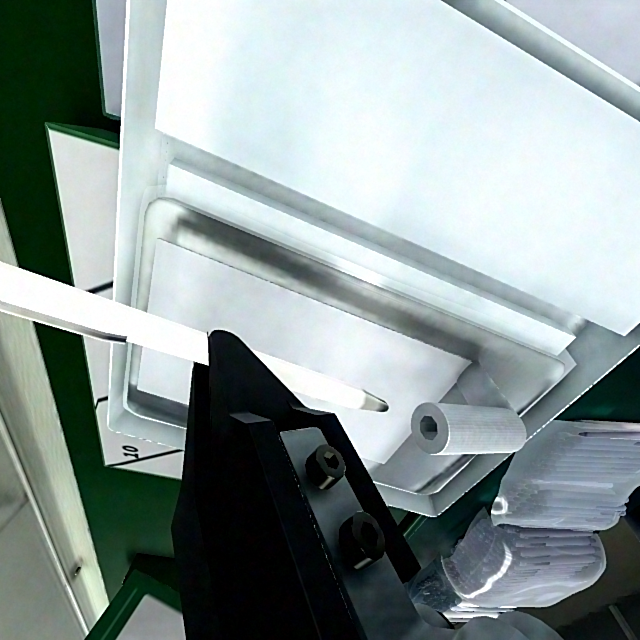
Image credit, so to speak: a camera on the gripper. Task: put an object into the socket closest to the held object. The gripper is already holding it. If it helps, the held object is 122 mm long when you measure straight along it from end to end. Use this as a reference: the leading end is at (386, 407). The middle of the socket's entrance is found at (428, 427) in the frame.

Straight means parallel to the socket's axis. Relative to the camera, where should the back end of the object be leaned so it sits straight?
Away from the camera
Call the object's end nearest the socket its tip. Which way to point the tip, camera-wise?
Toward the camera.
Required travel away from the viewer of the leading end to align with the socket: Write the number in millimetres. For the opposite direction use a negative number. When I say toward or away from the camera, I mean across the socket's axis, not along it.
3.2
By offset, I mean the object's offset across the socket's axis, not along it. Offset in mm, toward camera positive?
3.2 mm
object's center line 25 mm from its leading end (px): (331, 389)
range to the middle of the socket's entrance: 13.0 cm
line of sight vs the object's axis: 46 degrees
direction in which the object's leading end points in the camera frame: [0.81, 0.37, 0.45]
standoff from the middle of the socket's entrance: 23.8 mm
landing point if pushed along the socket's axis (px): (433, 410)
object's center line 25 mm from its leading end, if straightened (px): (325, 404)
